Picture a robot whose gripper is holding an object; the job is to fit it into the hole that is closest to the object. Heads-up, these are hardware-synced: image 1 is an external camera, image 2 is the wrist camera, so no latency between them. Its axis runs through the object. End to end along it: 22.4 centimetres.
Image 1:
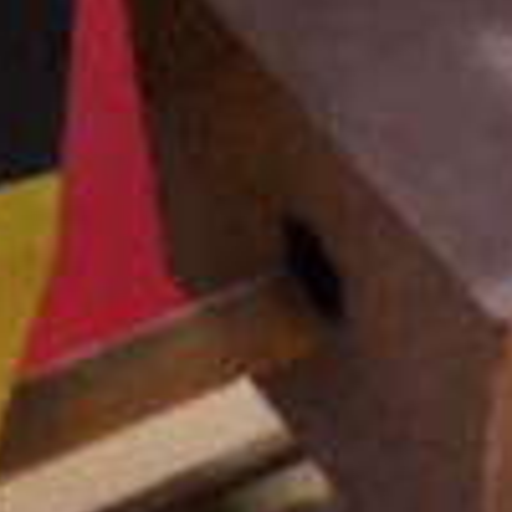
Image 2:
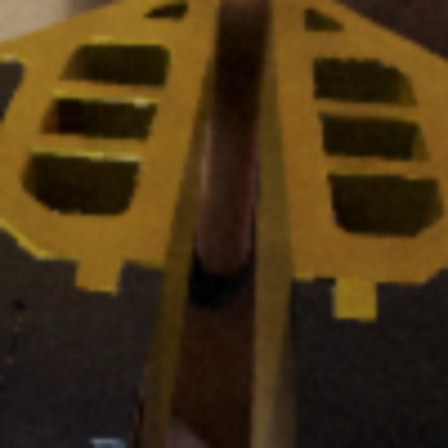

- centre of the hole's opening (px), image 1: (313, 269)
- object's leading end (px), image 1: (299, 307)
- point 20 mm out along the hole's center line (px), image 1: (92, 360)
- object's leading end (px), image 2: (221, 253)
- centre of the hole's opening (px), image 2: (205, 277)
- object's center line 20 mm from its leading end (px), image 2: (230, 160)
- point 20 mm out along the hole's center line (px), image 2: (215, 185)
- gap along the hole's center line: 1.7 mm
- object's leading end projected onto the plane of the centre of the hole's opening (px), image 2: (221, 261)
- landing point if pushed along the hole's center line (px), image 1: (316, 300)

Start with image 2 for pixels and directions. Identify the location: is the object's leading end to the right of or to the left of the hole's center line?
right

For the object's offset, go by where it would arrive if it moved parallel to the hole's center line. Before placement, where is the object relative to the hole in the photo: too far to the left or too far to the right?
It's too far to the right.

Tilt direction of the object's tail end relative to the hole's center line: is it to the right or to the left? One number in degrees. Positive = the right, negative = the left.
-1

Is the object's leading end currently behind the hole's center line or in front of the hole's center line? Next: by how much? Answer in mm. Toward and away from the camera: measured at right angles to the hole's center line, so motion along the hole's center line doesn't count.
3.1 mm behind

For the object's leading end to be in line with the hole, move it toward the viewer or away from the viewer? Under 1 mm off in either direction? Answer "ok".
toward

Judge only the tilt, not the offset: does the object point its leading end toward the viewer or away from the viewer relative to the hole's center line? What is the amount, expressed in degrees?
0°

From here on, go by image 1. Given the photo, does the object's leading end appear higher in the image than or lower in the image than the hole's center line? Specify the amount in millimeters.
2.6 mm lower

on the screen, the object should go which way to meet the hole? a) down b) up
b
